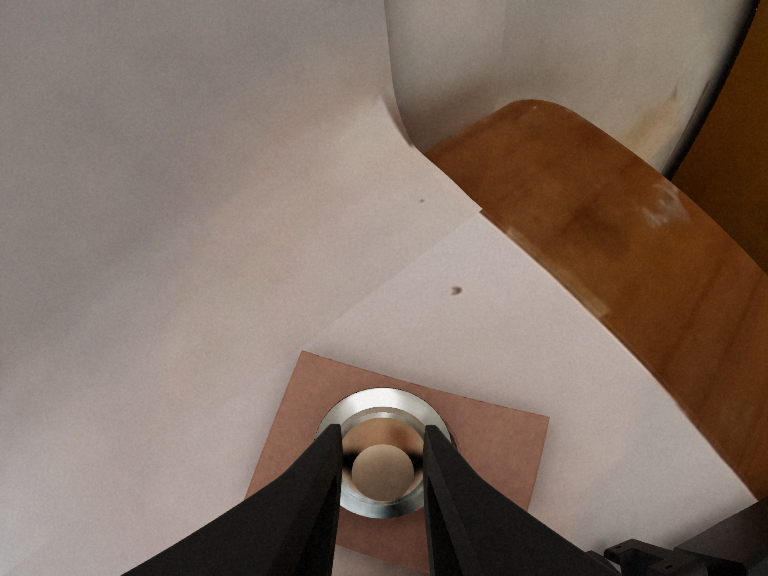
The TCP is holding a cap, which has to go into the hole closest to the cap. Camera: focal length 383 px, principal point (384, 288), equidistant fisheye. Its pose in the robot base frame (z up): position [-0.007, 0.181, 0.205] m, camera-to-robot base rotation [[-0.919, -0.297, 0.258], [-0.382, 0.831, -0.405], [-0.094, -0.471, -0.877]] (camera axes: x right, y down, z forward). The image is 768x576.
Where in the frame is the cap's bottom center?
(382, 454)
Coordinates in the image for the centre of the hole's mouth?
(406, 458)
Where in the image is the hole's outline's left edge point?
(351, 458)
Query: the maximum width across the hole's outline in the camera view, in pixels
110 px
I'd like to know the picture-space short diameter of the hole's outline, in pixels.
105 px
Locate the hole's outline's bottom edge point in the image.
(406, 511)
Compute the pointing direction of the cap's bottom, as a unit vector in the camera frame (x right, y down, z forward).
[-0.01, 0.16, 0.99]
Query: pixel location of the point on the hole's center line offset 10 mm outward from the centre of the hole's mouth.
(405, 457)
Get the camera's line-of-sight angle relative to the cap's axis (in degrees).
16 deg
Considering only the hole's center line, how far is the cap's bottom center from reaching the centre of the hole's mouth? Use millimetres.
Unclear from nearly end-on: roughly 31 to 49 mm. A look from the side would help.
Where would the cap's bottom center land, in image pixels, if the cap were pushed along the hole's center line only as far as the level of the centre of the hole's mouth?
(391, 459)
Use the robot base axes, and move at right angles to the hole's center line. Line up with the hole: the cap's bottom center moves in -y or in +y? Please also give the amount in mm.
-y, 2.7 mm
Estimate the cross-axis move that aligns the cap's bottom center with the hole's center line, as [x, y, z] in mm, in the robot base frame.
[-5.6, -2.7, 0.0]
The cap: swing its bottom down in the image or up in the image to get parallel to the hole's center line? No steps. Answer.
down
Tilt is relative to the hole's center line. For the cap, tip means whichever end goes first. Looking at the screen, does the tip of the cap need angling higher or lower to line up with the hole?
Lower
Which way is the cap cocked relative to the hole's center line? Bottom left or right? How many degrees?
left, 6 deg
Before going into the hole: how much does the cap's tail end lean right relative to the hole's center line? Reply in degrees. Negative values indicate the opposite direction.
6
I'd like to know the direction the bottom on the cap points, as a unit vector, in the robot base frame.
[0.21, -0.26, -0.94]
